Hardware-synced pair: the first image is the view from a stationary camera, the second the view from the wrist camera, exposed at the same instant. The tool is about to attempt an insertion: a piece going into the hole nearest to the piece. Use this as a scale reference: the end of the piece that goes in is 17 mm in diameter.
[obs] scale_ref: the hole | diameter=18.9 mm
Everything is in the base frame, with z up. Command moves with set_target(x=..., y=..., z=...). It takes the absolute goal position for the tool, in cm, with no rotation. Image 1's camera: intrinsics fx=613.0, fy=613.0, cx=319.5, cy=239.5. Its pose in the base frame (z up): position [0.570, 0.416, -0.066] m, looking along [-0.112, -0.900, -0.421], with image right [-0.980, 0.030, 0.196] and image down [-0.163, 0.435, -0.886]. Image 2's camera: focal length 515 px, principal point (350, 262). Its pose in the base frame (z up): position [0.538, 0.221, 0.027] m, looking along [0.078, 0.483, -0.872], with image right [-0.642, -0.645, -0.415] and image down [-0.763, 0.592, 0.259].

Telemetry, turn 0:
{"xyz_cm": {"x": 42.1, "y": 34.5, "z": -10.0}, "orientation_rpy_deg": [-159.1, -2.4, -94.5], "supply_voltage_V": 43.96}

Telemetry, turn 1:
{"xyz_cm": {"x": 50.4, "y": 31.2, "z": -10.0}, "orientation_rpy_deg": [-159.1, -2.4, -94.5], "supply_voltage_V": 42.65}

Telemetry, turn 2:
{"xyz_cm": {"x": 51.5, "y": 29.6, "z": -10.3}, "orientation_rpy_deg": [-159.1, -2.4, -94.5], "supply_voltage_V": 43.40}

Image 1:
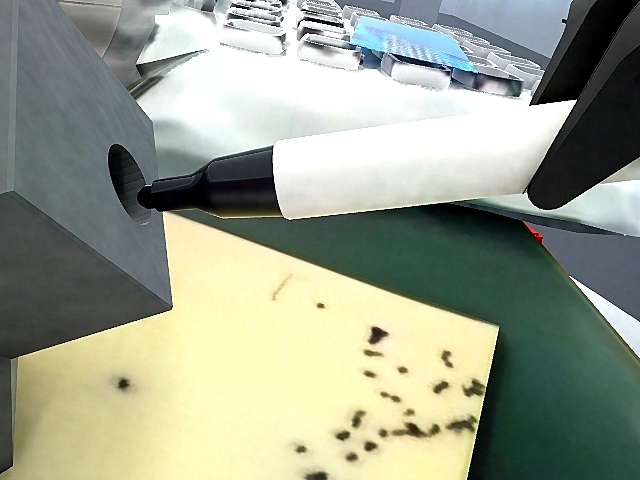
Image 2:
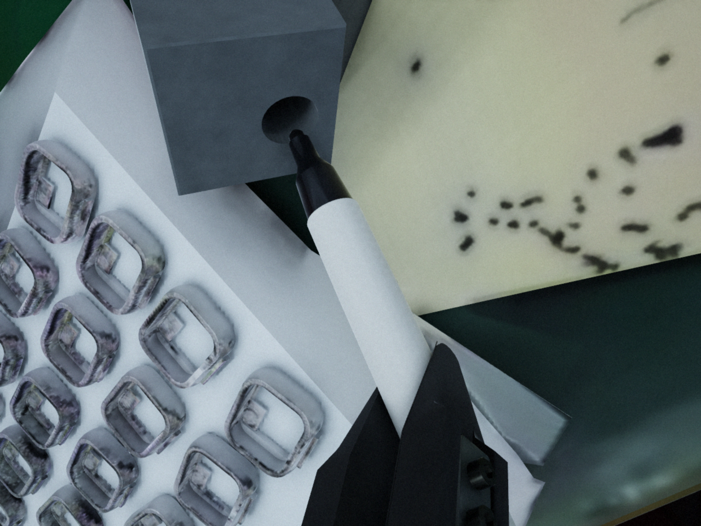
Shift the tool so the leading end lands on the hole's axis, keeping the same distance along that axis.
set_target(x=51.6, y=29.4, z=-10.0)

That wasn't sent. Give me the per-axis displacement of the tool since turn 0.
{"x": 9.4, "y": -4.9, "z": -0.3}
